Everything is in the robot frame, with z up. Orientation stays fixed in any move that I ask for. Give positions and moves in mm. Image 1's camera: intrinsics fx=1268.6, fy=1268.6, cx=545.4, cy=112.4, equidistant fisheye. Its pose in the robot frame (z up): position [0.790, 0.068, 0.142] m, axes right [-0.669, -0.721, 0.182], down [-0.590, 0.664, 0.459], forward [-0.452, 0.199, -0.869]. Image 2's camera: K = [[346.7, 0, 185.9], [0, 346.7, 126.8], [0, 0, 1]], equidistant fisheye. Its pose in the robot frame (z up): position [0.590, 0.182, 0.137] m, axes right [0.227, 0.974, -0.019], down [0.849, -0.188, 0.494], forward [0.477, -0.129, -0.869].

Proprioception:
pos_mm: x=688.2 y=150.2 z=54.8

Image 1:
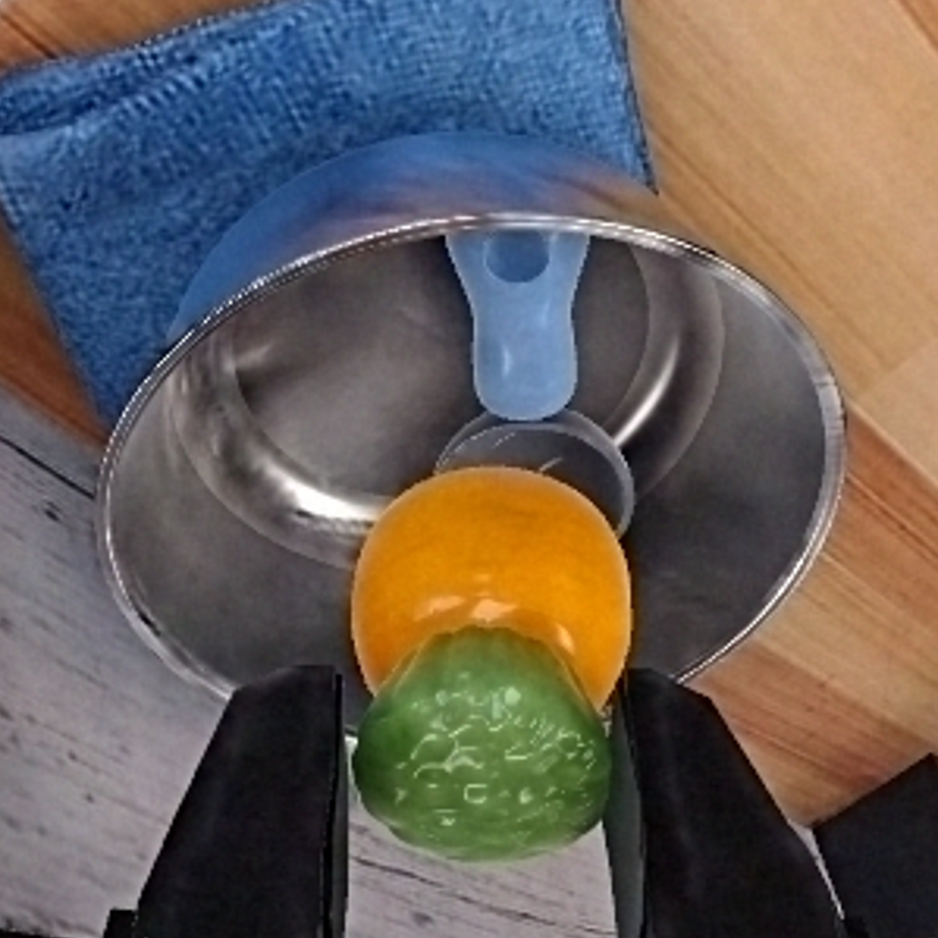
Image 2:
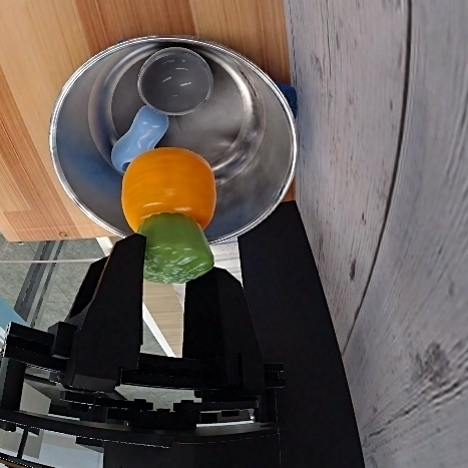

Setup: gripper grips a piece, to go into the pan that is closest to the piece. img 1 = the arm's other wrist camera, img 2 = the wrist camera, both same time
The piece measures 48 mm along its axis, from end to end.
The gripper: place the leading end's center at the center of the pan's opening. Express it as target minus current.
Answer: x=-0.8 y=0.6 z=-5.9
